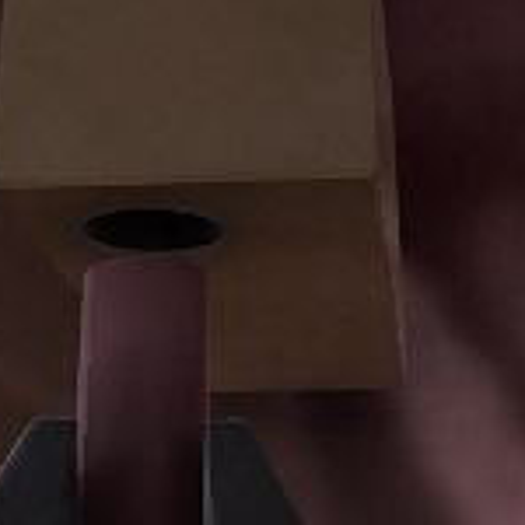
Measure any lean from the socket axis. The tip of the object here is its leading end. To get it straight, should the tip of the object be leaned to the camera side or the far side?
Lean it 6° to the camera side.

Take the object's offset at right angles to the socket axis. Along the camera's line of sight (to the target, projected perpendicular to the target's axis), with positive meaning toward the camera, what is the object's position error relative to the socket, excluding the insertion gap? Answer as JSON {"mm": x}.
{"mm": 2}

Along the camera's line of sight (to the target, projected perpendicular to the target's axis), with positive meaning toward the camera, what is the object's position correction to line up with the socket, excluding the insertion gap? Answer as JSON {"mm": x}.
{"mm": -2}
